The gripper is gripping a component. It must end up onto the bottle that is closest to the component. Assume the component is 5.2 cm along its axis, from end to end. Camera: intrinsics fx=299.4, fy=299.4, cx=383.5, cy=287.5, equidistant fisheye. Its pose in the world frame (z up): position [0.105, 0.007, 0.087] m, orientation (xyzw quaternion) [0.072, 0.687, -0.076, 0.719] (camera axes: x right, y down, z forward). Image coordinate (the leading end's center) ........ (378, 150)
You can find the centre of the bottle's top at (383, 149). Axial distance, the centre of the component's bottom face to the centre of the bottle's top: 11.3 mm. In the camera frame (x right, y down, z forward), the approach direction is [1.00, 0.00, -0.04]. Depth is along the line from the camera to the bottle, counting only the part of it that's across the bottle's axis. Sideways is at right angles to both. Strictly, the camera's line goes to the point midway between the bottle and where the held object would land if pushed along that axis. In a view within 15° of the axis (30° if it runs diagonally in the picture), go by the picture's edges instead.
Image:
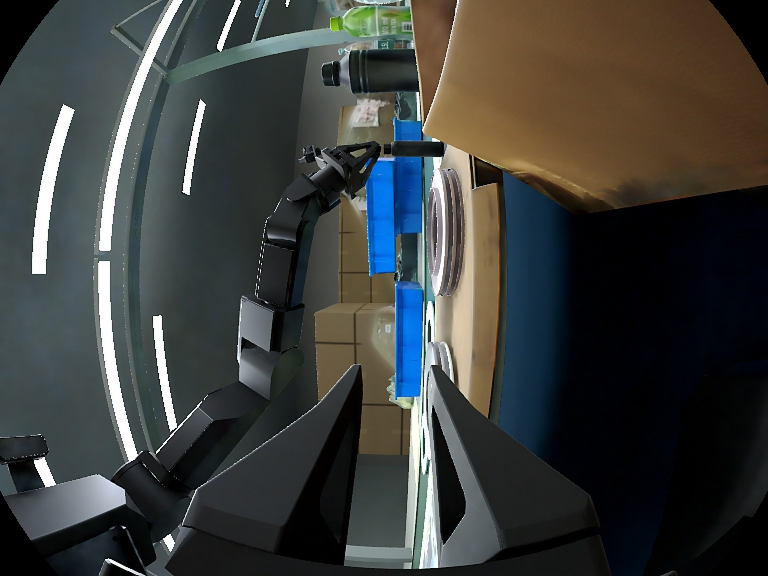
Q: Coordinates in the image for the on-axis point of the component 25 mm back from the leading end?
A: (367, 147)
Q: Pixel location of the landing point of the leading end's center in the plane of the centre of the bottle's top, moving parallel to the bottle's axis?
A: (384, 150)
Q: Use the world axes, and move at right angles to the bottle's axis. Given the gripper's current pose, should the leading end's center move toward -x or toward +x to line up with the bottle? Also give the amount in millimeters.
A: Can't tell exactly from this view: probably between 21.0 mm -x and 8.0 mm -x. A closer look or another angle would help.
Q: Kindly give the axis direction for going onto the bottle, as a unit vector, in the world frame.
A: [0.00, 0.00, -1.00]
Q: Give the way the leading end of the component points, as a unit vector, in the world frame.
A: [-0.07, 0.45, -0.89]
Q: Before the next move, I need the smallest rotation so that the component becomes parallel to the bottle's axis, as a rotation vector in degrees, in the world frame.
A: [-27, -4, 0]
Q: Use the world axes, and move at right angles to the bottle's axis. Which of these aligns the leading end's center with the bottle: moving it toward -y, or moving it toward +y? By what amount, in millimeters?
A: Unclear from this view: probably between 1.0 mm +y and 12.0 mm +y. I'd look again from closer, or from another side.
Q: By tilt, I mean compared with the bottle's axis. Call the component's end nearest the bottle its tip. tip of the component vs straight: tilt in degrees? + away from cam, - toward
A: -21°
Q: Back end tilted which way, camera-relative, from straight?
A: Away from the camera.
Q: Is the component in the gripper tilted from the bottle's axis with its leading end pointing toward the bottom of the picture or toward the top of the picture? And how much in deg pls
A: 18 degrees down
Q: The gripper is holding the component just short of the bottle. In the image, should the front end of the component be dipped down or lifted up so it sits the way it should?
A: up
